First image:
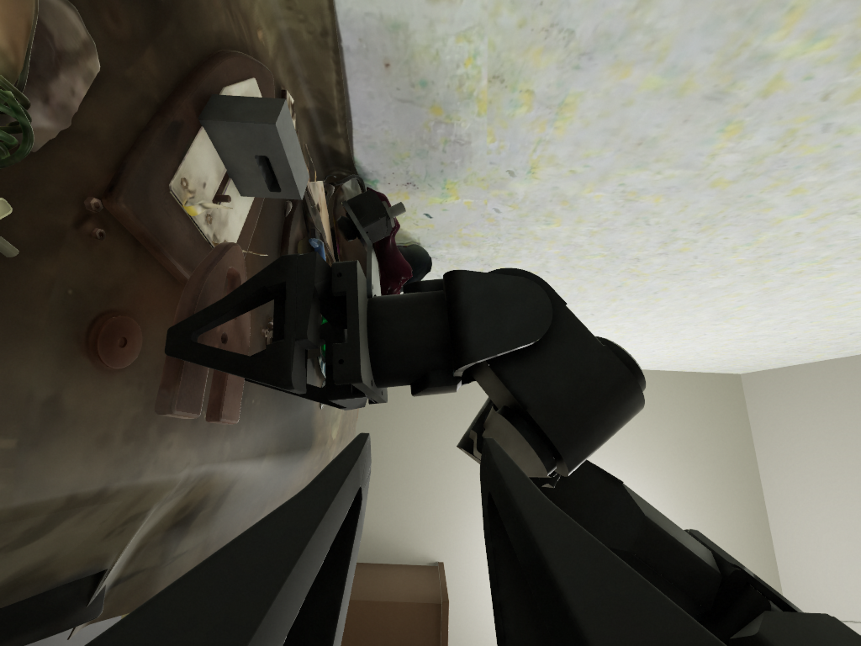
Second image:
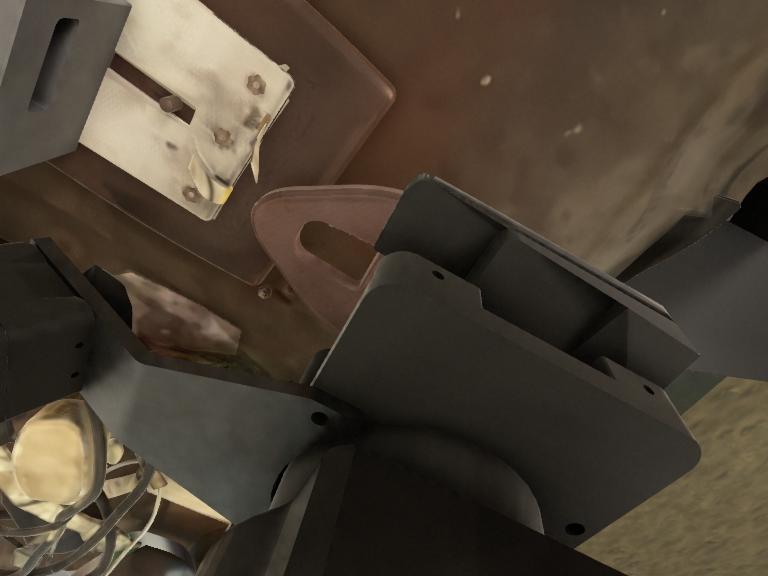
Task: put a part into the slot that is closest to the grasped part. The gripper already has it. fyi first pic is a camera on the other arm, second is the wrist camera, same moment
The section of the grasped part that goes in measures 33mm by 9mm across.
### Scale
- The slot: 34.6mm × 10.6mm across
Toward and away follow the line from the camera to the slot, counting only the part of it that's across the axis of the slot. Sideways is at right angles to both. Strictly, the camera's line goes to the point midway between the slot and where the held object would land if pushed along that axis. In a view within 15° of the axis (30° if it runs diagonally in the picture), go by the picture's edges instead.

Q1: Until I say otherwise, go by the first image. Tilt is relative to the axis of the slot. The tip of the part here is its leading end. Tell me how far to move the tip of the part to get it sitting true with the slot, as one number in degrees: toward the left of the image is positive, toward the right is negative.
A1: -9°
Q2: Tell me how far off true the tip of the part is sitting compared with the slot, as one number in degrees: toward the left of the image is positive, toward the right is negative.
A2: 9°
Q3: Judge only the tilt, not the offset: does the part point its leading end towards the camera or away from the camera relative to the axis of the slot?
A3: Towards
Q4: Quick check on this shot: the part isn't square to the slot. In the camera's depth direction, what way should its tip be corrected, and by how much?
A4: Away from the camera, 5°
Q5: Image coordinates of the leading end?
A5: (233, 244)
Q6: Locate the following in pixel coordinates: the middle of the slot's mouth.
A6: (268, 174)
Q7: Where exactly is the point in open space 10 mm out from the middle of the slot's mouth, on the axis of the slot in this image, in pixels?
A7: (265, 183)
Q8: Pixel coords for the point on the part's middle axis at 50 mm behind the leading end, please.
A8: (221, 311)
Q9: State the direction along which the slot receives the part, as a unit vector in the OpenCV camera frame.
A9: [0.04, -0.87, 0.49]
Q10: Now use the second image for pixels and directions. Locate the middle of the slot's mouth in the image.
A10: (52, 67)
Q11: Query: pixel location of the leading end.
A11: (254, 206)
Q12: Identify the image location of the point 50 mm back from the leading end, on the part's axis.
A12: (366, 265)
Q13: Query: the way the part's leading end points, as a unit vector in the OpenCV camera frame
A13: [-0.87, -0.46, -0.17]
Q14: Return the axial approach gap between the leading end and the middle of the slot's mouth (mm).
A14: 75.6 mm
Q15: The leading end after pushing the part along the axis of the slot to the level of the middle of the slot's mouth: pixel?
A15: (58, 72)
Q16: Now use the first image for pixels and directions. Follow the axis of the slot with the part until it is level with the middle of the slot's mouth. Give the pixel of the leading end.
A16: (262, 172)
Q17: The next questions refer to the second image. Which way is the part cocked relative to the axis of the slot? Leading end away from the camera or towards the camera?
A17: Away
